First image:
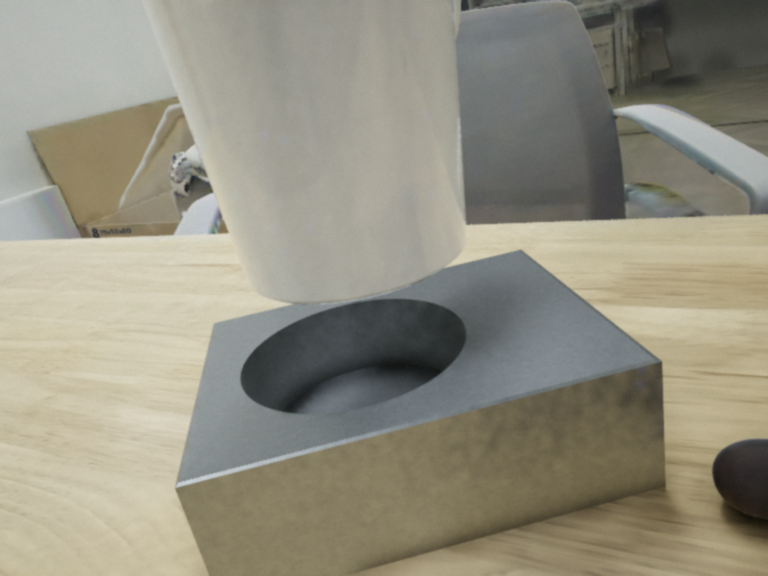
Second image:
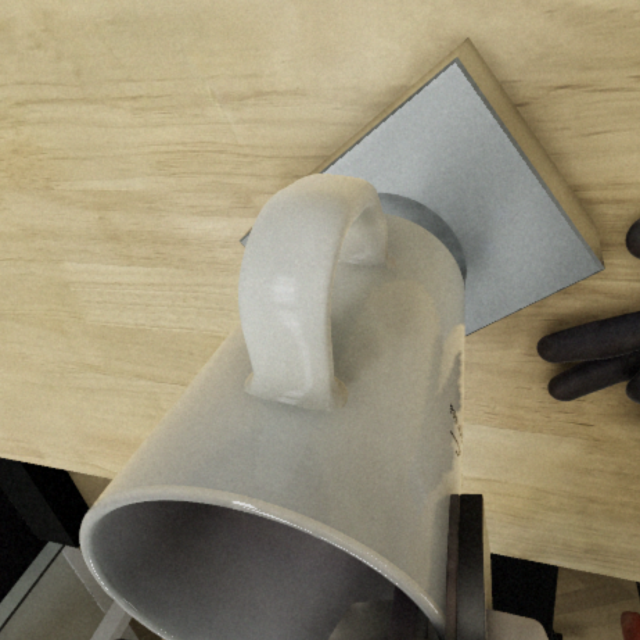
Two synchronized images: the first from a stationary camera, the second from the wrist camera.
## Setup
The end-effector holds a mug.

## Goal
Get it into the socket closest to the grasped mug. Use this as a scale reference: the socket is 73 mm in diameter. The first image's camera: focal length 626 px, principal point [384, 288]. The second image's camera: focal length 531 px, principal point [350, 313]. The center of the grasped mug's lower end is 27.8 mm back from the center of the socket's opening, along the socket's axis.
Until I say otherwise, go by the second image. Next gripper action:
Shift the mug 1 mm left and 9 mm to the far side. Then slide it straight in.
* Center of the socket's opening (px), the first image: [352, 347]
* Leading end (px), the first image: [357, 258]
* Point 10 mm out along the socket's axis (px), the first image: [346, 319]
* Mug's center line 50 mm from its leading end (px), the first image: [322, 93]
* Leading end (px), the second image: [377, 288]
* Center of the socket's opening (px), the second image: [384, 269]
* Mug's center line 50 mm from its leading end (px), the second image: [346, 372]
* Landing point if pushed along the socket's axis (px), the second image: [392, 254]
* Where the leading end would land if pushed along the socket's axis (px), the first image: [375, 336]
